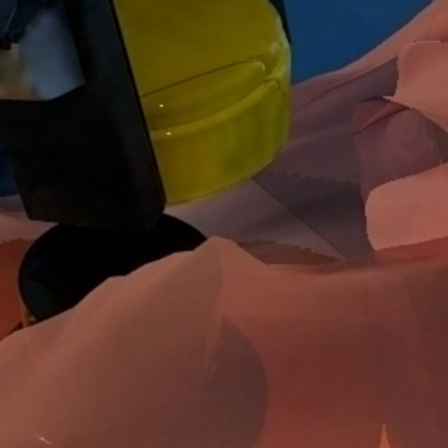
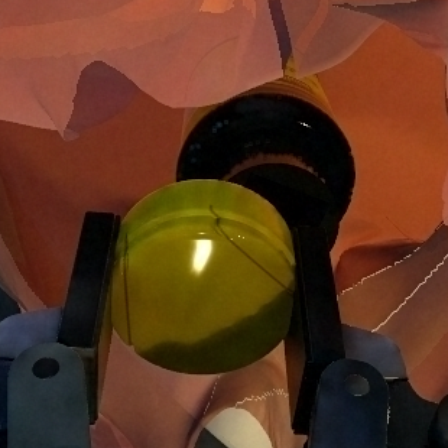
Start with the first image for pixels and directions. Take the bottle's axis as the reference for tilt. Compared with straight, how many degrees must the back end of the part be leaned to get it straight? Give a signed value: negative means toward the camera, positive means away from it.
-4°
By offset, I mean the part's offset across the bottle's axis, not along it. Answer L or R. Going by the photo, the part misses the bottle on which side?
R
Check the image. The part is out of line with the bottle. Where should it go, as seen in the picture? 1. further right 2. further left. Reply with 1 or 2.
2
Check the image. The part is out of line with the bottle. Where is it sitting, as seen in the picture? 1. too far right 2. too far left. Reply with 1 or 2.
1
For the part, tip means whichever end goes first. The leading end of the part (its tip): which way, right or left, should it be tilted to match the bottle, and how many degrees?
Left, 6°
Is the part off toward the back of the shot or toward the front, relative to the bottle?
Toward the back
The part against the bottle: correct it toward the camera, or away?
toward the camera
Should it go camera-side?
Yes.
